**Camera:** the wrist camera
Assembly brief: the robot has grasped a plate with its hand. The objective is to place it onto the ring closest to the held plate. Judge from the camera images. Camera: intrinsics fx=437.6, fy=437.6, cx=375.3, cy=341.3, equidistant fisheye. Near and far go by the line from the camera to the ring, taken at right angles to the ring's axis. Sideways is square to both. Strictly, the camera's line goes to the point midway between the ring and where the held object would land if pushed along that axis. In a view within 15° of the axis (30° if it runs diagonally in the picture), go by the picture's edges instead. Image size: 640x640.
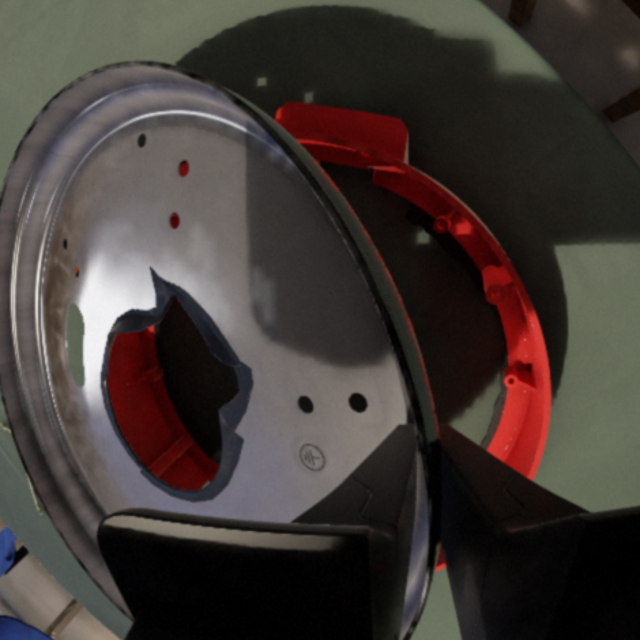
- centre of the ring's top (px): (273, 422)
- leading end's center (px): (186, 421)
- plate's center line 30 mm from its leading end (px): (124, 451)
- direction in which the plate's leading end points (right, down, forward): [0.41, -0.22, 0.89]
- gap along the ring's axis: 33.3 mm
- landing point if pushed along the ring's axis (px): (228, 385)
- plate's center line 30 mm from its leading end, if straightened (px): (138, 463)
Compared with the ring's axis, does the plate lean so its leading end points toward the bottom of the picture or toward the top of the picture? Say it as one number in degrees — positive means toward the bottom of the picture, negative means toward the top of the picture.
+12
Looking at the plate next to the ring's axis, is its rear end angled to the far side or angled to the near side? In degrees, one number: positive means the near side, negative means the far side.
-5
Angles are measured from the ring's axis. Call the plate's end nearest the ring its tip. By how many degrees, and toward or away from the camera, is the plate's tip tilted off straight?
5 degrees, toward the camera.
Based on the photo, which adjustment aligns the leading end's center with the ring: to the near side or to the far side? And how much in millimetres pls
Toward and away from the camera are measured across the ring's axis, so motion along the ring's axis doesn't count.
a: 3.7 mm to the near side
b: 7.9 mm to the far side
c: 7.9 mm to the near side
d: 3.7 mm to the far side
a
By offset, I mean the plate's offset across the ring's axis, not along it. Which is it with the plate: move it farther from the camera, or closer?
Move it closer to the camera, 3.7 mm.
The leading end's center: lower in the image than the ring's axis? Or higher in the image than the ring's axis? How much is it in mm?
higher, 25.1 mm
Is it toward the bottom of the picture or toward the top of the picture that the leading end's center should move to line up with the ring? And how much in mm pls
down, 25.1 mm
